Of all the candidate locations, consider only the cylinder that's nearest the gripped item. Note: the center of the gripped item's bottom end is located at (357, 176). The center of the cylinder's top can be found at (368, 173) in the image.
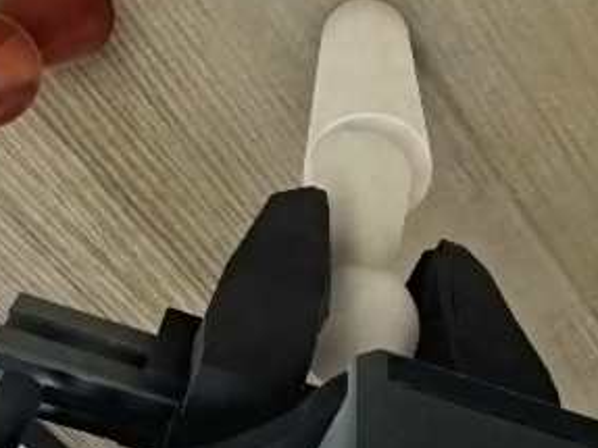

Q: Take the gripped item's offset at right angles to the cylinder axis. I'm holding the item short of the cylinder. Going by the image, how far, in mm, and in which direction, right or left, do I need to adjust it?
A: 3 mm, right
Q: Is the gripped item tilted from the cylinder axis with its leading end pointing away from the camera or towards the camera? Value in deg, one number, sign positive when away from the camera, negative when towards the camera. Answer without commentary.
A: 0
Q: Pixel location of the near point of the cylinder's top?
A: (367, 115)
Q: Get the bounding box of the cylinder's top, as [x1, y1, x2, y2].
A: [304, 116, 432, 227]
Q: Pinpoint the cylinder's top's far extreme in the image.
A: (368, 228)
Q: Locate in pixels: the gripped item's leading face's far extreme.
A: (357, 221)
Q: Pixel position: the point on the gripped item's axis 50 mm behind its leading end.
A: (356, 331)
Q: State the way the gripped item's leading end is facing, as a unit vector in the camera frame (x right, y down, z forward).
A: [0.03, -0.43, 0.90]
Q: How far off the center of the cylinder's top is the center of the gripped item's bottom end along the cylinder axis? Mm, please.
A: 1 mm
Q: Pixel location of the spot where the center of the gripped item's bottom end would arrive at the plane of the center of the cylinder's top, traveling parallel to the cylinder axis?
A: (357, 173)
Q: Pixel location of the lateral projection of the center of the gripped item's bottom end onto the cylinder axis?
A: (368, 177)
